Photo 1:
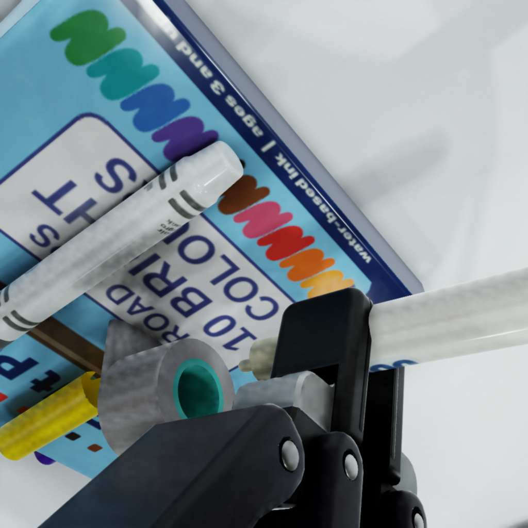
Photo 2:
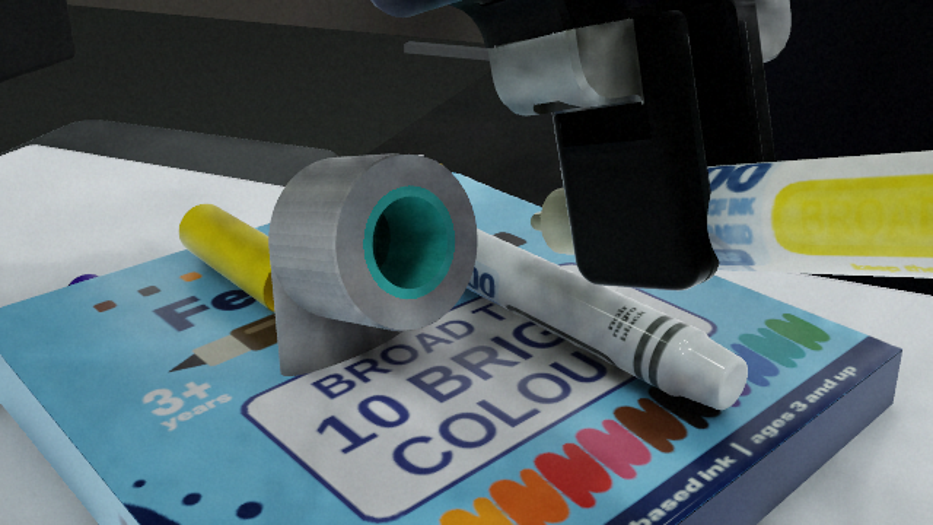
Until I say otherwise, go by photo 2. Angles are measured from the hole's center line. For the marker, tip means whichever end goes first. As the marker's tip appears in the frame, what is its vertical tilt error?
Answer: Tip tilted down

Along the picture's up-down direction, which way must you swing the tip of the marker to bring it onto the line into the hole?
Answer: Upward

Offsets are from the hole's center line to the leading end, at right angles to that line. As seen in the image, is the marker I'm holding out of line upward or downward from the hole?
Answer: upward

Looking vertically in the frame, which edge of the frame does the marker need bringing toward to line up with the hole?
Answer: The bottom edge

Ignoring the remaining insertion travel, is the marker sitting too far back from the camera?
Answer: Yes.

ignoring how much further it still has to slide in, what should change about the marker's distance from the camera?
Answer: make it closer

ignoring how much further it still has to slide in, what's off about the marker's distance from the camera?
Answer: it's too far
